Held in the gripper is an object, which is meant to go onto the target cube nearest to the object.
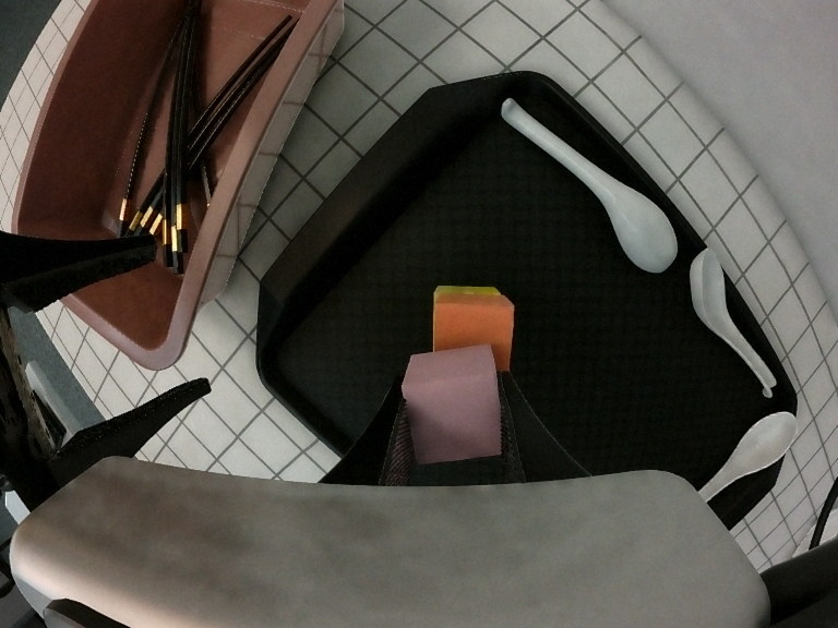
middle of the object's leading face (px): (456, 385)
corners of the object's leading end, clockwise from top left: (410, 354), (489, 343), (498, 413), (424, 423)
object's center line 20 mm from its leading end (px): (455, 405)
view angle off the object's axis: 23.5°
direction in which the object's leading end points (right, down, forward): [0.09, -0.23, 0.97]
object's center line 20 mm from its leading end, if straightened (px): (455, 402)
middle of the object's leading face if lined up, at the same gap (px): (473, 345)
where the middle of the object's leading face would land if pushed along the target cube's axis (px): (456, 382)

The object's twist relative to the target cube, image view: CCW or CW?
CCW

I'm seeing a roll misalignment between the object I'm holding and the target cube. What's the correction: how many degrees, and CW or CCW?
10.5° CW

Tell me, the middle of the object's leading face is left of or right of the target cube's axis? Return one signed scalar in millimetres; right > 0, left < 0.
-8.0

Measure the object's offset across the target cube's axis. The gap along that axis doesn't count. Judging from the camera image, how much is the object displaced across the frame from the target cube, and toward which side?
8.0 mm toward the left

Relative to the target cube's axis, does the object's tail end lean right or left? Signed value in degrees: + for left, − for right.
-0.6

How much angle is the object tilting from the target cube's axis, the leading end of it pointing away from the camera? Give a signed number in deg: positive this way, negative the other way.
-3.9

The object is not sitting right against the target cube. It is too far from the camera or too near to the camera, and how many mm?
Too far from the camera, by 17.8 mm.

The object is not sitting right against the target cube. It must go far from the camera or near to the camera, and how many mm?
Near to the camera, by 17.8 mm.

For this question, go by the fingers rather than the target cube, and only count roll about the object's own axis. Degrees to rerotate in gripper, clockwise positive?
+6.2°

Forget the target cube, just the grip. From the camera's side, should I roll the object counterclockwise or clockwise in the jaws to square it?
clockwise
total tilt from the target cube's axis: 4.0°
